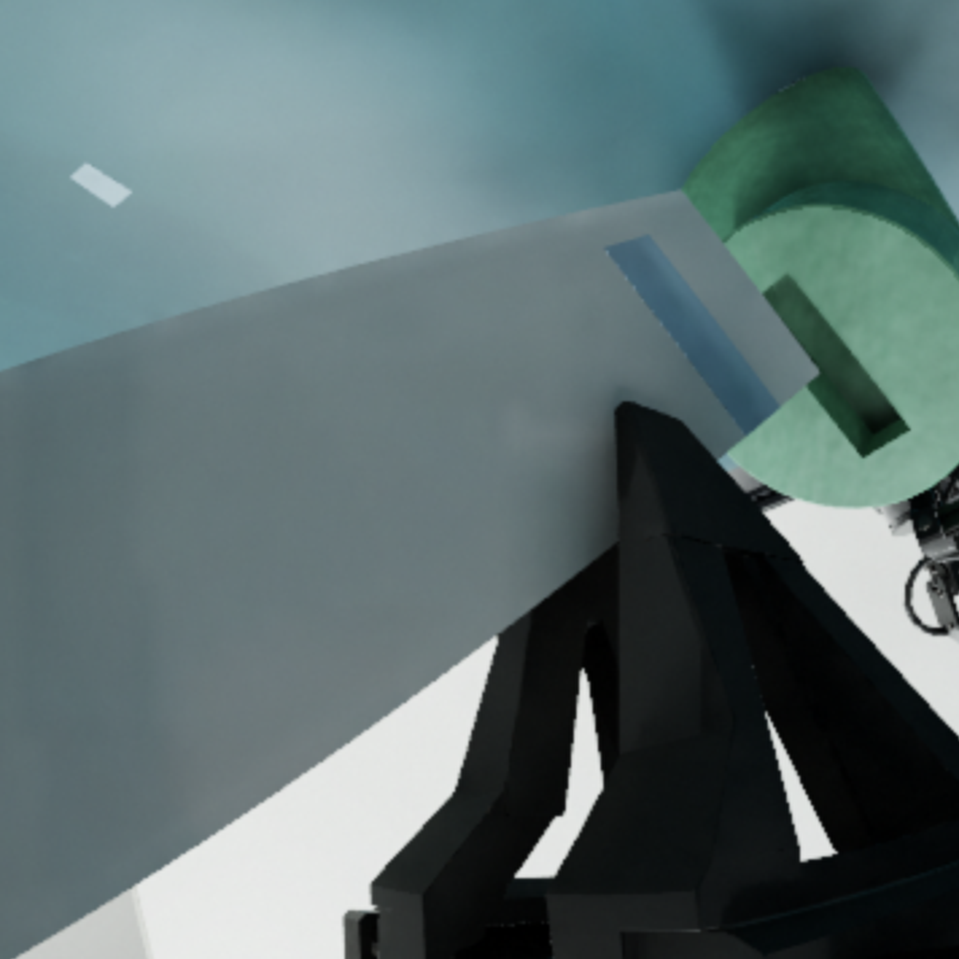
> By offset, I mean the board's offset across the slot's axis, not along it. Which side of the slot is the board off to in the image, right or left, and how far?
Left, 19.7 mm
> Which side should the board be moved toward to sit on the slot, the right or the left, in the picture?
right
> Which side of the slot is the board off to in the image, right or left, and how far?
Left, 19.7 mm
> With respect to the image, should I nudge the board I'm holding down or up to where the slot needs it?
down
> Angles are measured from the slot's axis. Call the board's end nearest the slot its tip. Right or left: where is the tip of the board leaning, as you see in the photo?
right
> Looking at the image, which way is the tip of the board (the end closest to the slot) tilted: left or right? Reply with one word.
right
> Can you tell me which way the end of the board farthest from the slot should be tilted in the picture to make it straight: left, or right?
Right
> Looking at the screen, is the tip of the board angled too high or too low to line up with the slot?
Too low
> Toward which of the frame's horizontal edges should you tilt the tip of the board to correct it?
Toward the top edge
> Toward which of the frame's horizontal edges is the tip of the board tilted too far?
Toward the bottom edge
